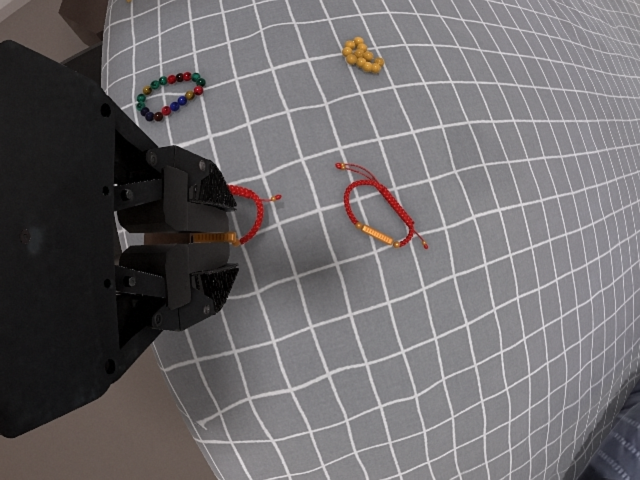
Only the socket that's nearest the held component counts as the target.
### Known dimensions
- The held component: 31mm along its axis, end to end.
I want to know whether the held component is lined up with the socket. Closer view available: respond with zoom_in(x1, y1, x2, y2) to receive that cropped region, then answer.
zoom_in(140, 200, 240, 300)
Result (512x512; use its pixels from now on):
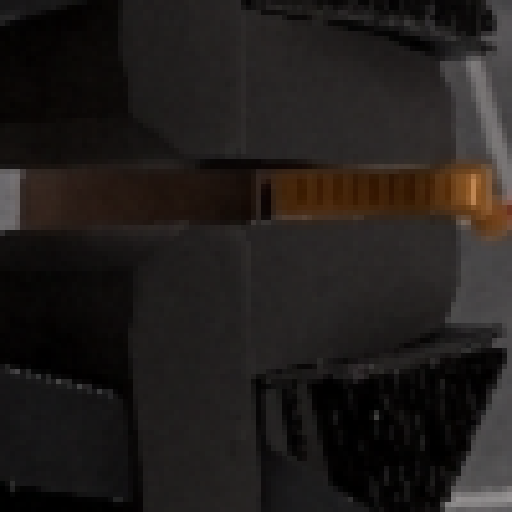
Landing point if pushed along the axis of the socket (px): (266, 191)
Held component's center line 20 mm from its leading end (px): (414, 190)
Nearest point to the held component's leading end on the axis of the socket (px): (278, 211)
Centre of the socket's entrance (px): (267, 211)
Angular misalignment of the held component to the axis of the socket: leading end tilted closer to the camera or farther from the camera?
Farther
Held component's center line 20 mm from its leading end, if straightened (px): (423, 191)
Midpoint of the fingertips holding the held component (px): (423, 191)
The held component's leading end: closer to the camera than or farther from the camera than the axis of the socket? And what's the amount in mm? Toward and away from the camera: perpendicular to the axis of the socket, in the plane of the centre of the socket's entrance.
Can't tell exactly from this view: probably between 6.0 mm closer and 5.0 mm farther. I'd look again from closer, or from another side.
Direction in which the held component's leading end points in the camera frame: [-1.00, 0.00, 0.07]
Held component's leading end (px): (277, 191)
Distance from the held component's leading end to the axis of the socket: 2.7 mm
